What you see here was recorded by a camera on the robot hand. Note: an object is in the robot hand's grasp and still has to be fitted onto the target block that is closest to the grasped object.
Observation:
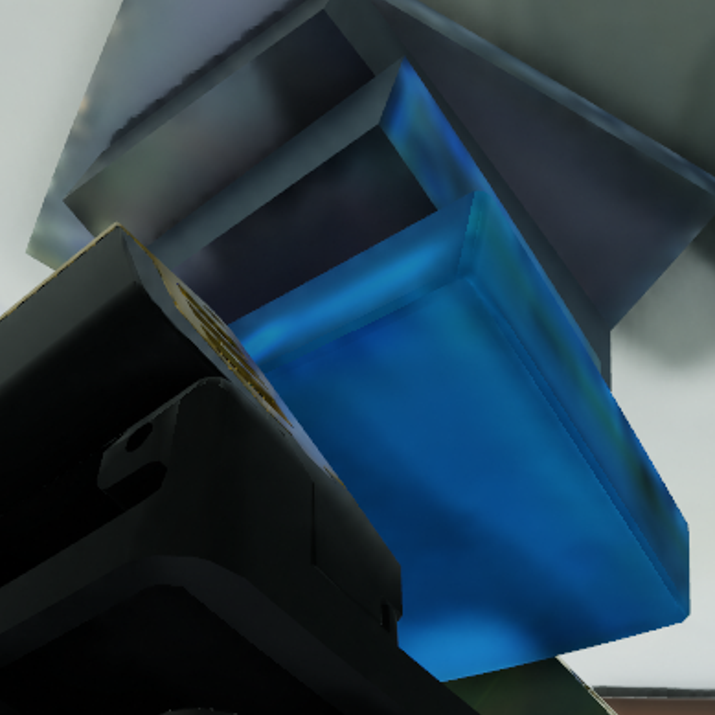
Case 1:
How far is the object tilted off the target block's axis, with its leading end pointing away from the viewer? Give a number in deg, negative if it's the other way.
0
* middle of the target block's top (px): [326, 392]
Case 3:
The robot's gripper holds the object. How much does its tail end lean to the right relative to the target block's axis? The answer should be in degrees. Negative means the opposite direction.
-1
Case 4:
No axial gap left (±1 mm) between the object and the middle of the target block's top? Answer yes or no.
no
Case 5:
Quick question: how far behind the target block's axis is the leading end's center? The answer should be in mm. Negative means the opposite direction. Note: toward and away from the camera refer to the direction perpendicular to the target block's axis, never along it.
4.6
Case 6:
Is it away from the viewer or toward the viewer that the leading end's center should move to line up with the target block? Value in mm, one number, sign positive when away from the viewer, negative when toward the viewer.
-4.6
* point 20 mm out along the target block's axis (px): [297, 480]
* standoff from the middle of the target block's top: 13.4 mm
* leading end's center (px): [338, 479]
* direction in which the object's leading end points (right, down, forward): [0.25, -0.50, 0.83]
